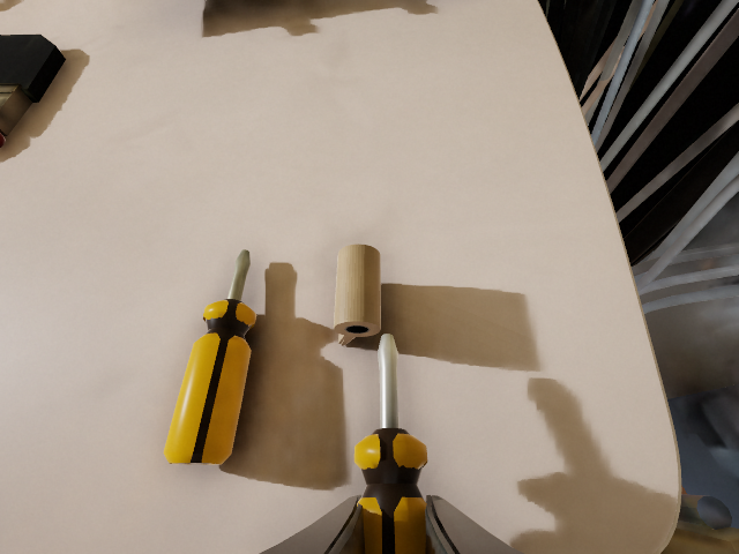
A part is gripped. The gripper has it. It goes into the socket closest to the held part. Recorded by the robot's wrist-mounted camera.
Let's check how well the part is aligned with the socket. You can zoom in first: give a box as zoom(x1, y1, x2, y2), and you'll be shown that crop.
zoom(290, 290, 460, 460)
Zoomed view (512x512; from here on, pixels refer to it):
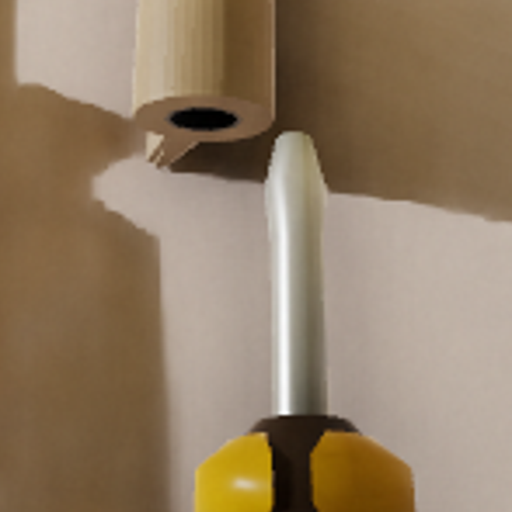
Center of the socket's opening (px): (203, 119)
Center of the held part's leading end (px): (293, 139)
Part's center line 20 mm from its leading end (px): (301, 362)
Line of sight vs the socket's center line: 71°
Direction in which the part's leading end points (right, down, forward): [0.00, -0.82, 0.57]
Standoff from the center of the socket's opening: 0.33 cm
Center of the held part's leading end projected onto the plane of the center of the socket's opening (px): (293, 105)
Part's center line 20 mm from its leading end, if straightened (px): (297, 368)
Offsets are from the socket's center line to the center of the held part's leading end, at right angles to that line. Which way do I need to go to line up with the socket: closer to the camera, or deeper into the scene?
Deeper into the scene.
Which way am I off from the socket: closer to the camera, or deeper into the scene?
Closer to the camera.
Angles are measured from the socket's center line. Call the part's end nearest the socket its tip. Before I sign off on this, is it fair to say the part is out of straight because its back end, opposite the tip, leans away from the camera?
No
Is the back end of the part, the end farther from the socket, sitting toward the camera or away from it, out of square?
Toward the camera
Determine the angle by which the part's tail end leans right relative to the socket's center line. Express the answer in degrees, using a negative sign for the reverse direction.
0
